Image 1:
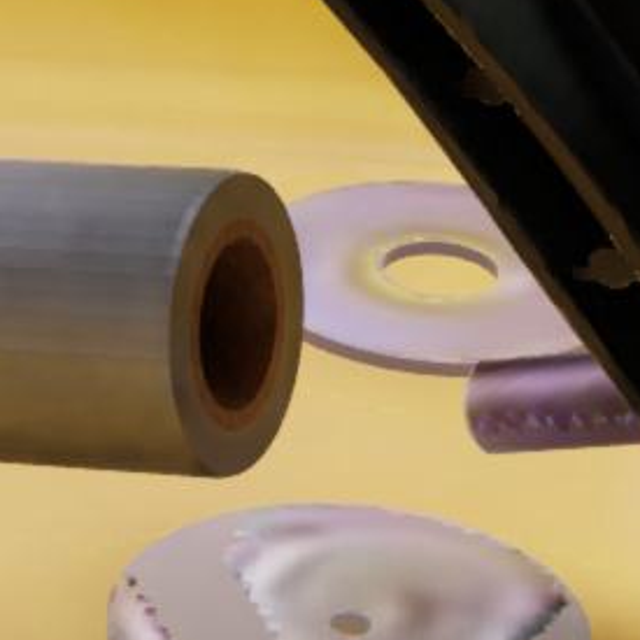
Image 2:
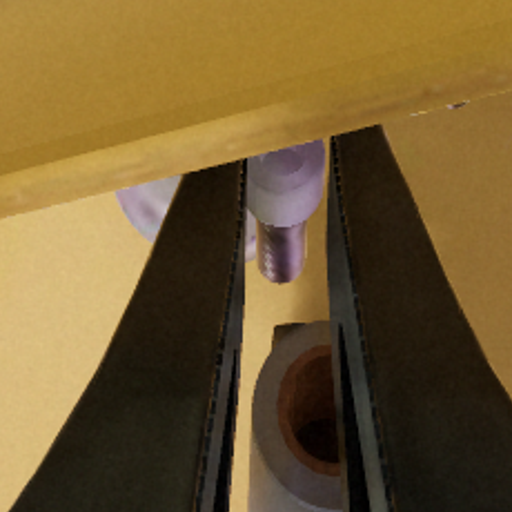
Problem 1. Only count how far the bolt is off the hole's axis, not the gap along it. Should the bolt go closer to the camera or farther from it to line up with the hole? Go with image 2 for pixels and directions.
Closer
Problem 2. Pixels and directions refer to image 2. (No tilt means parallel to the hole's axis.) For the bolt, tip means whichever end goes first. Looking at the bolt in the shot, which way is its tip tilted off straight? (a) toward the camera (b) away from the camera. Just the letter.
b
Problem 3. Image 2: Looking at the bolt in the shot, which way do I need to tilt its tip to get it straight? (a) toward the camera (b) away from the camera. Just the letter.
a
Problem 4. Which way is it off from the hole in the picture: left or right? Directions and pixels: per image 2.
Left
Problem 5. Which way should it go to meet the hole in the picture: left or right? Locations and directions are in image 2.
Right
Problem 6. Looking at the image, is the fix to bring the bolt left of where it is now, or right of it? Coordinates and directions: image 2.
The fix is to bring it right.
